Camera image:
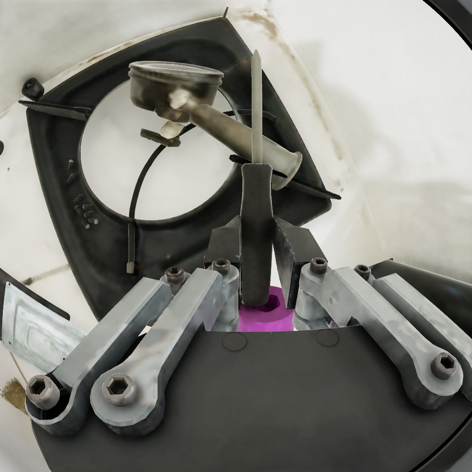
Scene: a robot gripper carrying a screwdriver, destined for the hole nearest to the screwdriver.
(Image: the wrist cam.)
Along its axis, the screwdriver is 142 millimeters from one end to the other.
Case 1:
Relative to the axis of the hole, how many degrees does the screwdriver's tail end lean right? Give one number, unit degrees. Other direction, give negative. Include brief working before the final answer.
Leading end at (253, 301)
50 mm back along its center line: (256, 221)
If it were straight, that would be at (251, 222)
The difference has a component of 5.2 px right
At about 1.91 px/mm, that's 5.2 / 1.91 = 2.7 mm
Its tail end leans asin(2.7 / 50) = 3° that way, so its leading end points left
=> 3
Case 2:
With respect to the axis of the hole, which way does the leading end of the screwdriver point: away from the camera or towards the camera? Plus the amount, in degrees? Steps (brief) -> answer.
If it were straight, the screwdriver would be seen about 53° from end-on
It's seen about 56° from end-on
Its tail end leans 56 - 53 = 3° away from the camera, so its leading end points towards the camera
=> towards, 3°
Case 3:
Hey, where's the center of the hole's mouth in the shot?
(264, 302)
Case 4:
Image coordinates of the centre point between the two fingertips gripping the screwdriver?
(255, 219)
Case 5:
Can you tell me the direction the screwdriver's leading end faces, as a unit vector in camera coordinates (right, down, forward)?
[0.00, 0.95, 0.31]
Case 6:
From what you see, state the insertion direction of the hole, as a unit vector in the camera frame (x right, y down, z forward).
[0.06, 0.93, 0.37]
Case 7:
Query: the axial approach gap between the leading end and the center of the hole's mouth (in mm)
1.2 mm
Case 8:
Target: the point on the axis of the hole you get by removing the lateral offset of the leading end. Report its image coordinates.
(264, 300)
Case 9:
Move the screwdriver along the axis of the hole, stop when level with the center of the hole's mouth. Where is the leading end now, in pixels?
(254, 302)
